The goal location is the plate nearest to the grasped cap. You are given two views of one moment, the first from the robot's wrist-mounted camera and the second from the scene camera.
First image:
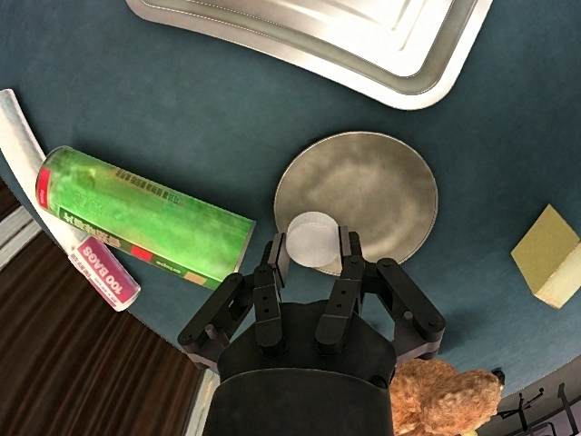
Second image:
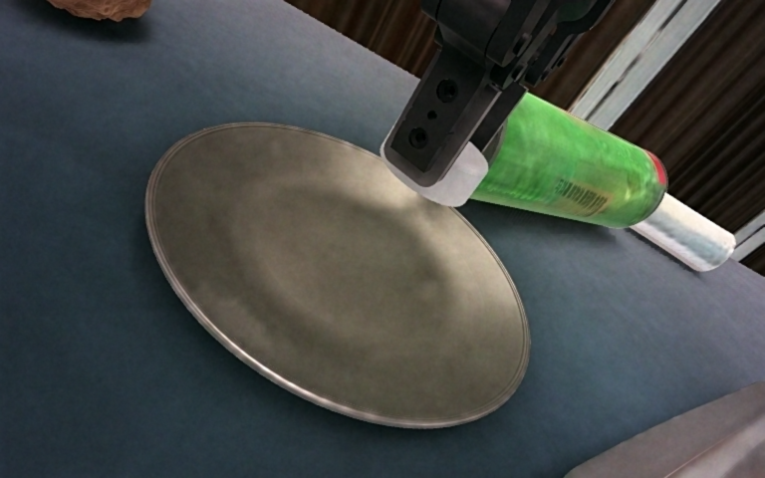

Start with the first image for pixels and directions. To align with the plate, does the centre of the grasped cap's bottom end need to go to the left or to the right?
Right
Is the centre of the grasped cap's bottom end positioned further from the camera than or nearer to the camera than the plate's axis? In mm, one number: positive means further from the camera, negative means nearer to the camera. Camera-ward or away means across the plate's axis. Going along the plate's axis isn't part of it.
+5.0
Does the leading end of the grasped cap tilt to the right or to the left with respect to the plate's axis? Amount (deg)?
Right, 1°
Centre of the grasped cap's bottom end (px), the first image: (313, 234)
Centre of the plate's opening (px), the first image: (358, 214)
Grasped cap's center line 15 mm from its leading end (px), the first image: (312, 245)
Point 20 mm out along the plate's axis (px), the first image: (360, 228)
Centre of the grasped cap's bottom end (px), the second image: (423, 173)
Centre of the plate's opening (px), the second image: (367, 233)
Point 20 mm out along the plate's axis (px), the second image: (396, 188)
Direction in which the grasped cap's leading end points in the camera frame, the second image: [-0.48, 0.71, 0.52]
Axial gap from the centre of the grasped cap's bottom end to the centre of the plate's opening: 15.5 mm
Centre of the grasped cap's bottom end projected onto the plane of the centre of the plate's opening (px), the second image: (404, 203)
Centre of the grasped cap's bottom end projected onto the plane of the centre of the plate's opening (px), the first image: (314, 223)
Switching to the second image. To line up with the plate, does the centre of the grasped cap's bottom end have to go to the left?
Yes
